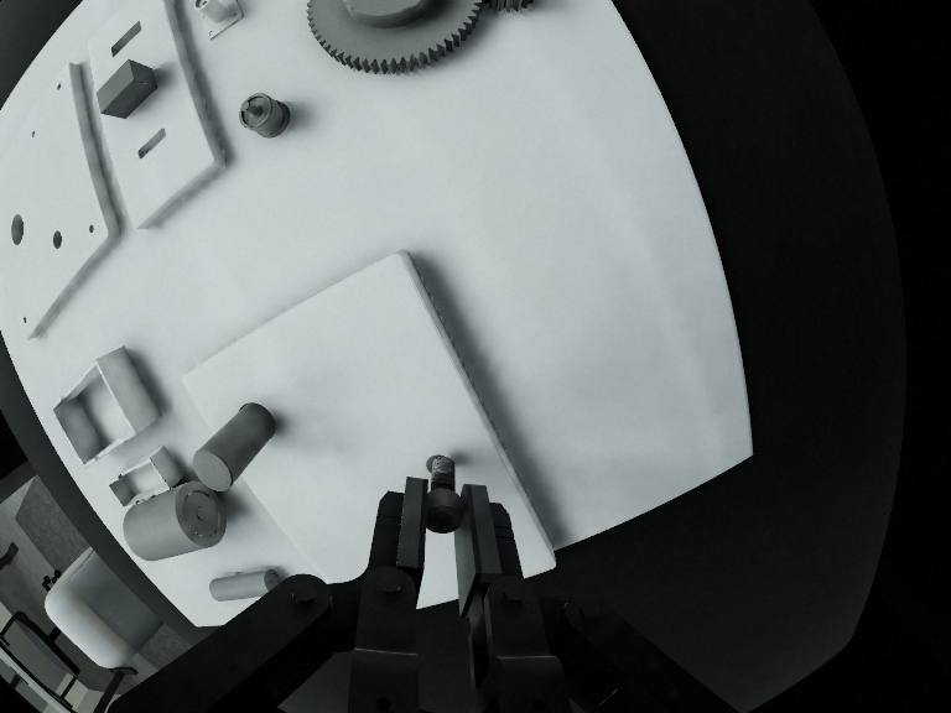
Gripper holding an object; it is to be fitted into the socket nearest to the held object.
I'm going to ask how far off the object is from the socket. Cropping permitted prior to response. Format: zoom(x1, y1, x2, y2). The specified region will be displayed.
zoom(380, 410, 510, 540)
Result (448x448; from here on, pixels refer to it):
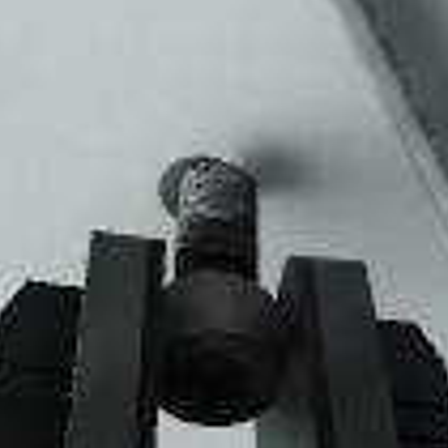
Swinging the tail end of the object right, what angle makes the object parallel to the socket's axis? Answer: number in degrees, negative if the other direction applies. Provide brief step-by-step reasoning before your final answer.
Leading end at (219, 189)
20 mm back along its center line: (215, 318)
If it were straight, that would be at (210, 305)
The difference has a component of 6.3 px right
At about 10.87 px/mm, that's 6.3 / 10.87 = 0.6 mm
Its tail end leans asin(0.6 / 20) = 2° that way, so its leading end points left
=> -2
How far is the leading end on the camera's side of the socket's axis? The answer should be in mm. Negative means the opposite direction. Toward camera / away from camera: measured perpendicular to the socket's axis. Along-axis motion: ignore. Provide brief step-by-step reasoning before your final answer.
Leading end at (219, 189), socket at (201, 192)
Gap along the axis ≈ 4.6 mm
Pushed straight in, it lands at (220, 166)
Its miss has a component of 27.6 px toward the camera
Scale that way ≈ 7.77 px/mm
Offset = 27.6 / 7.77 = 3.6 mm
=> 3.6
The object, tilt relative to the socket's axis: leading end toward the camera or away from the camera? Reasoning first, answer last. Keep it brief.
Leading end at (219, 189)
20 mm back along its center line: (215, 318)
If it were straight, that would be at (210, 305)
The difference has a component of 13.6 px away from the camera
At about 8.4 px/mm, that's 13.6 / 8.4 = 1.6 mm
Its tail end leans asin(1.6 / 20) = 5° that way, so its leading end points toward the camera
=> toward
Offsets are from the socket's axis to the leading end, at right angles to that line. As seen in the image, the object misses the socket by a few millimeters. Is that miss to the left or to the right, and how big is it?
To the right, 1.9 mm
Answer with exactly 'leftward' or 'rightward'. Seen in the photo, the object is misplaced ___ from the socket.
rightward
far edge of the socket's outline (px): (198, 226)
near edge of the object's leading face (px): (222, 157)
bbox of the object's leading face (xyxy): [179, 158, 258, 219]
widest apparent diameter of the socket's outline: 83 px
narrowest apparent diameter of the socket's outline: 68 px
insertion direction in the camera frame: [-0.03, -0.30, 0.95]
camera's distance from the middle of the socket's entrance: 15.4 cm
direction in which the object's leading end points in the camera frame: [-0.05, -0.38, 0.92]
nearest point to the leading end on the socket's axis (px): (198, 215)
